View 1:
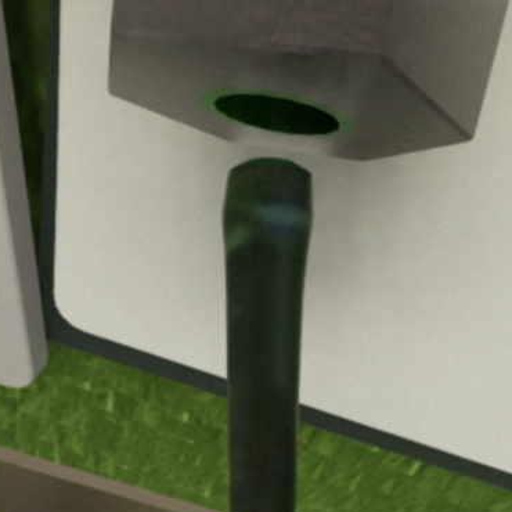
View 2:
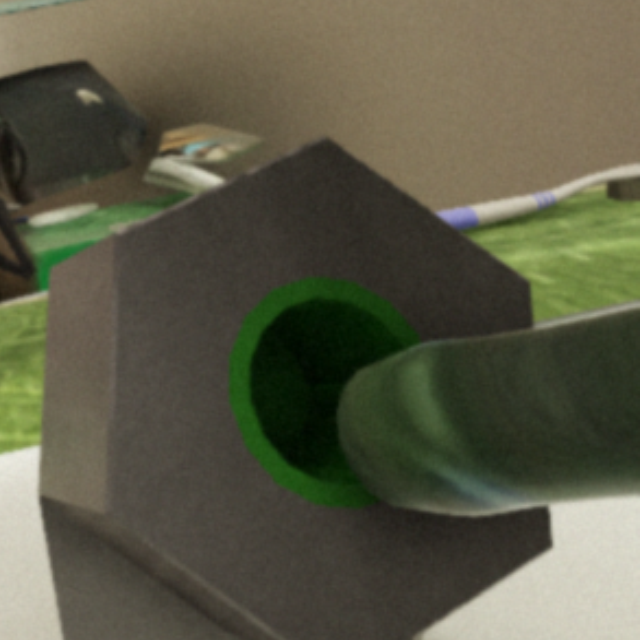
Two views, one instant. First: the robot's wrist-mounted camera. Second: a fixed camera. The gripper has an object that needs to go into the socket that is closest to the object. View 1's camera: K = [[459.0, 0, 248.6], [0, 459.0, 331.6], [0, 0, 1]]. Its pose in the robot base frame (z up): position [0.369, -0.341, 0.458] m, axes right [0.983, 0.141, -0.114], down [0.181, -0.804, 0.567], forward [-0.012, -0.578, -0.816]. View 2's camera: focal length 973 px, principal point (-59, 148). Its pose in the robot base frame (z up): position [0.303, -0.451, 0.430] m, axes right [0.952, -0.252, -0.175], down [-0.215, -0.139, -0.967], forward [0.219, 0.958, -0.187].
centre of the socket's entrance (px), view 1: (276, 116)
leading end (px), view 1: (268, 163)
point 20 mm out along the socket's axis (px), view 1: (255, 234)
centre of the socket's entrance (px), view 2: (334, 389)
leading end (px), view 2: (384, 436)
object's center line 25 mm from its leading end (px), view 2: (581, 408)
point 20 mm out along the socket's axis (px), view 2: (445, 383)
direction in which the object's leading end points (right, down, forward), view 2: [-0.29, 0.36, 0.89]
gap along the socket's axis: 6.7 mm
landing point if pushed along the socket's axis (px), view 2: (350, 435)
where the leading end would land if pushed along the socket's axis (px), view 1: (275, 124)
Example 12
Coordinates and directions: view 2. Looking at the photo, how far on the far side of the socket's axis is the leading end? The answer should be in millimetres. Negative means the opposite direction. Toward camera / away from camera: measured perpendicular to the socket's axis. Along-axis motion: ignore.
+1.3
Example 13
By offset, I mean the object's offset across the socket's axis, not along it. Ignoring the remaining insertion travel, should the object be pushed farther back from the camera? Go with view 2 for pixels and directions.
No.
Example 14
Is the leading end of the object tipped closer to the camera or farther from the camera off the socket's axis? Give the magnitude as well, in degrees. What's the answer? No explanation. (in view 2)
closer, 8°
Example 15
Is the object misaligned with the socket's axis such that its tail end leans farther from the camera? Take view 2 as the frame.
yes
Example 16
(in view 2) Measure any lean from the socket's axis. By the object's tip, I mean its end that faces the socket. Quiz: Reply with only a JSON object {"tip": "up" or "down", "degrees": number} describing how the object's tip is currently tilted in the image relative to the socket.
{"tip": "down", "degrees": 6}
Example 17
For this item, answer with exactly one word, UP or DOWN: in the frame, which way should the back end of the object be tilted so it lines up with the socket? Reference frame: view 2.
DOWN
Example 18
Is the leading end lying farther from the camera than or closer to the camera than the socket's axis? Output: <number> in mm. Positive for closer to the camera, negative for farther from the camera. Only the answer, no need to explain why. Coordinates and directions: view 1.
-5.4
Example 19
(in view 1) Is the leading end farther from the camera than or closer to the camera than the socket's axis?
farther
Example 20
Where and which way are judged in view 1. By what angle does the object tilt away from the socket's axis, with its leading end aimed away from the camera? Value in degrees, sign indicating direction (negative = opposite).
+4
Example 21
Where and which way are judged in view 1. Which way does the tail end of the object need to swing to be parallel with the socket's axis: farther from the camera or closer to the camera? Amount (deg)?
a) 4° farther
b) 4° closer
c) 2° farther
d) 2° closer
a
